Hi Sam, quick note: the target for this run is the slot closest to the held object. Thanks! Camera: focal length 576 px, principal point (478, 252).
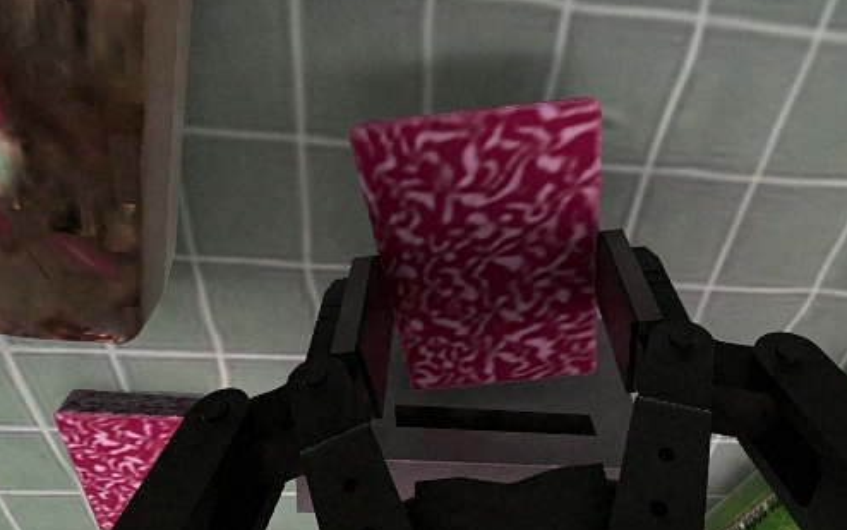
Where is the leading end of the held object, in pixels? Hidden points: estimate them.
(502, 382)
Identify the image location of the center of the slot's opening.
(496, 420)
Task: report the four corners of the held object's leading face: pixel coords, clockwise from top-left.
(414, 388), (590, 370), (592, 376), (414, 393)
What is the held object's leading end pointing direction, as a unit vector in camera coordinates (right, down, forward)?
[0.10, 0.81, 0.57]
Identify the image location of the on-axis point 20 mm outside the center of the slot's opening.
(508, 376)
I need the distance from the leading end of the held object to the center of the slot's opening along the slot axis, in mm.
10.3
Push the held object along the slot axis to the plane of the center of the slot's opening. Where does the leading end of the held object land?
(496, 403)
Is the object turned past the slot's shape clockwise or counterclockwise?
clockwise
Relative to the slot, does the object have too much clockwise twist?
Yes.
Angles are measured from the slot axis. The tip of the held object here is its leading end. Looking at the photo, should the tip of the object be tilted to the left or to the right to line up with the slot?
To the left.
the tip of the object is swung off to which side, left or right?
right
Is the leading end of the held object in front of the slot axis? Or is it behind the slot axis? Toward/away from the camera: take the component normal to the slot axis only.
behind
